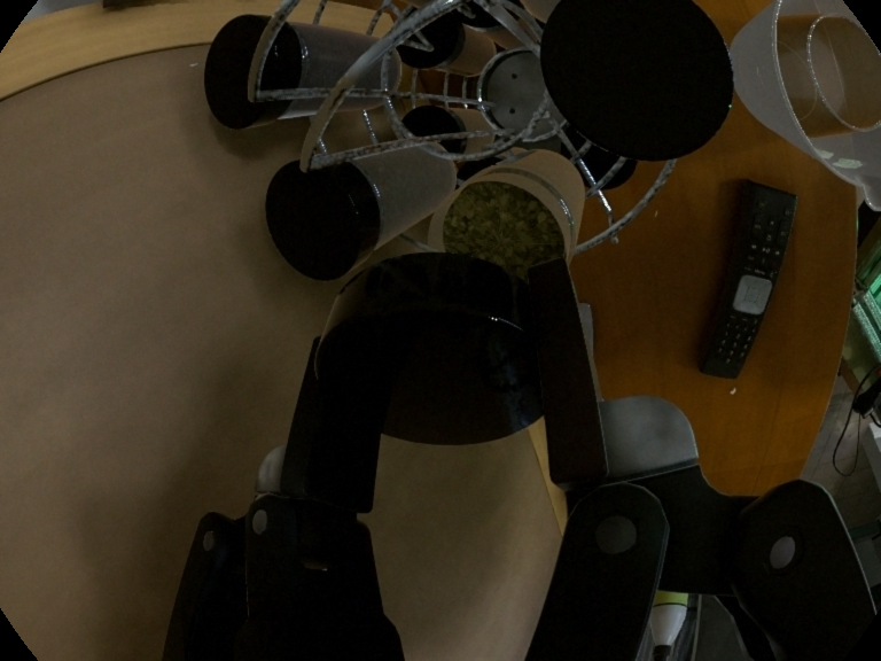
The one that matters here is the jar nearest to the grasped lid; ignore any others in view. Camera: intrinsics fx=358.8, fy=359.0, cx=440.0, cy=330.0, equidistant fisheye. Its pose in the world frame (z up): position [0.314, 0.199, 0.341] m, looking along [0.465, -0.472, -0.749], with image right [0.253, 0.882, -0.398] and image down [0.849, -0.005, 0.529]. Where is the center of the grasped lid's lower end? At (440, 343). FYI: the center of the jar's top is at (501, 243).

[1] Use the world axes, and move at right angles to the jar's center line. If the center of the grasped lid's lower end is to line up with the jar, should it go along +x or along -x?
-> -x
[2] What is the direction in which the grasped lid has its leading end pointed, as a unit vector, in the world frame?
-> [-0.30, -0.25, -0.92]
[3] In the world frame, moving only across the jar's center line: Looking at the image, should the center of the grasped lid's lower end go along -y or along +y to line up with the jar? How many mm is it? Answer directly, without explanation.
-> +y, 2.4 mm
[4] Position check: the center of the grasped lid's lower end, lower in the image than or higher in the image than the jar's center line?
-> Lower
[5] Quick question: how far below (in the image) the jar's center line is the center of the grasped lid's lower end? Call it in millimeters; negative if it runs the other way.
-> 6.5
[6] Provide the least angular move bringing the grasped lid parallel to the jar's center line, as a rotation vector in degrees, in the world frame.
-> [15, -17, 0]
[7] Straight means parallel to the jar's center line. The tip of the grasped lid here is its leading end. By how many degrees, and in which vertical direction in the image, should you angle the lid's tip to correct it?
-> 12° down
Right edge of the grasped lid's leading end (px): (551, 342)
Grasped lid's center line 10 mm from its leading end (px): (436, 384)
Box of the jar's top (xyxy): [443, 180, 564, 299]
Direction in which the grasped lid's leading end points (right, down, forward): [0.07, -0.74, 0.67]
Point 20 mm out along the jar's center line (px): (479, 270)
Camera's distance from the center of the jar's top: 10.5 cm
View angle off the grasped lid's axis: 50 degrees
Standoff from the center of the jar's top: 42.6 mm
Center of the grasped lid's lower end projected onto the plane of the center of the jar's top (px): (497, 263)
